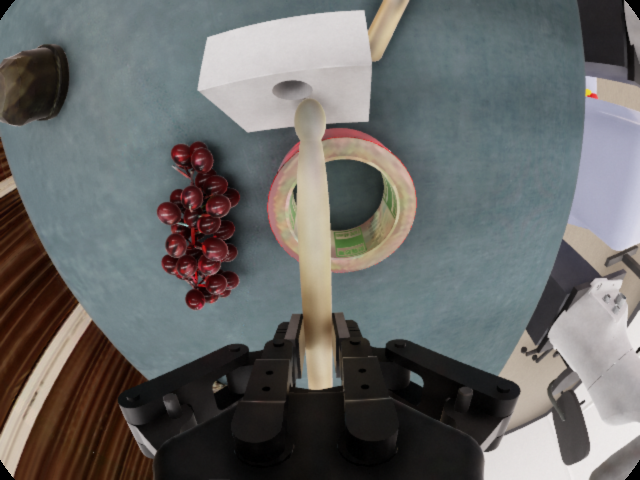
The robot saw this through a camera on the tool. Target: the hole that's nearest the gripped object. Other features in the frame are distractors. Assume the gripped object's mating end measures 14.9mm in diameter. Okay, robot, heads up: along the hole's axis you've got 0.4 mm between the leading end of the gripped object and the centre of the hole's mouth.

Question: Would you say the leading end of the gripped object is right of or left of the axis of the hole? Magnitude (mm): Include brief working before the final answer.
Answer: Leading end at (309, 98), hole at (292, 90)
Gap along the axis ≈ 0.4 mm
Pushed straight in, it lands at (309, 97)
Its miss has a component of 17.0 px right
Scale that way ≈ 2.19 px/mm
Offset = 17.0 / 2.19 = 7.8 mm
Answer: 7.8 mm right
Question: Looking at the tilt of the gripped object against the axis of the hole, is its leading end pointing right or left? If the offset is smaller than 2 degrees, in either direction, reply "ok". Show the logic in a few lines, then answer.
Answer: Leading end at (309, 98)
50 mm back along its center line: (312, 201)
If it were straight, that would be at (311, 202)
The difference has a component of 2.8 px right
At about 2.19 px/mm, that's 2.8 / 2.19 = 1.3 mm
Its rear end leans asin(1.3 / 50) = 1° that way, so its leading end points left
Answer: ok
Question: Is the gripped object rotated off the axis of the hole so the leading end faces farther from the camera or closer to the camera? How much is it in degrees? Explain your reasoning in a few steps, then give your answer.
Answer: If it were straight, the gripped object would be seen about 61° from end-on
It's seen about 76° from end-on
Its rear end leans 76 - 61 = 15° farther from the camera, so its leading end points closer to the camera
Answer: 15 degrees closer
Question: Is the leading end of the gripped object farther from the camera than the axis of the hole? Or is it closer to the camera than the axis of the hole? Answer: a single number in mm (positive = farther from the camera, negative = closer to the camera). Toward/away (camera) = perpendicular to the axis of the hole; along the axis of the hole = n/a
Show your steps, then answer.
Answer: Leading end at (309, 98), hole at (292, 90)
Gap along the axis ≈ 0.4 mm
Pushed straight in, it lands at (309, 97)
Its miss has a component of 7.2 px farther from the camera
Scale that way ≈ 1.04 px/mm
Offset = 7.2 / 1.04 = 6.9 mm
Answer: 6.9
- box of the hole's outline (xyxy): [272, 80, 312, 99]
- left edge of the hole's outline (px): (272, 91)
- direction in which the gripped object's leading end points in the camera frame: [-0.03, -0.96, -0.29]
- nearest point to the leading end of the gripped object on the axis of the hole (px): (292, 91)
